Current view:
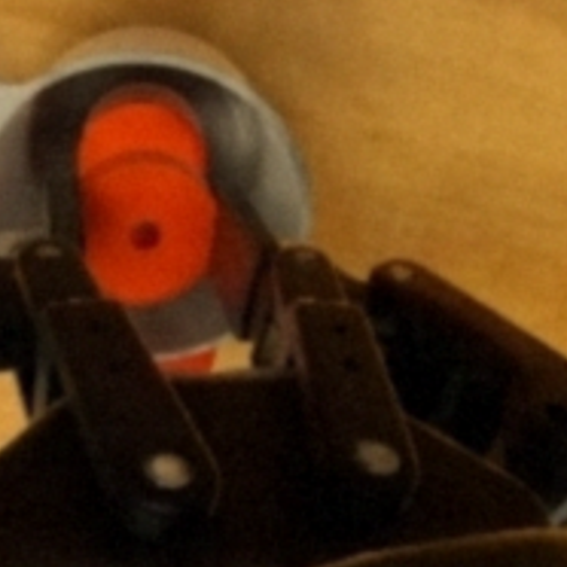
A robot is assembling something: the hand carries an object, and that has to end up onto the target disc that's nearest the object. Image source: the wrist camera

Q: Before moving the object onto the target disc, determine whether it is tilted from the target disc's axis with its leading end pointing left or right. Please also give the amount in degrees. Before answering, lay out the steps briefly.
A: Leading end at (138, 219)
10 mm back along its center line: (144, 238)
If it were straight, that would be at (136, 239)
The difference has a component of 7.5 px right
At about 4.28 px/mm, that's 7.5 / 4.28 = 1.8 mm
Its rear end leans asin(1.8 / 10) = 10° that way, so its leading end points left
Answer: Left, 10 deg
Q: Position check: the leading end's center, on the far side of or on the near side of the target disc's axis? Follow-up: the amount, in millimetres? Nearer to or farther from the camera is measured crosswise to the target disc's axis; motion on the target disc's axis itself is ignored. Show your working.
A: Leading end at (138, 219), target disc at (141, 163)
Gap along the axis ≈ 34.1 mm
Pushed straight on, it lands at (143, 163)
Its miss has a component of 0.1 px to the far side
Scale that way ≈ 3.18 px/mm
Offset = 0.1 / 3.18 = 0.0 mm
Answer: 0.0 mm
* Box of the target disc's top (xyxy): [77, 101, 206, 221]
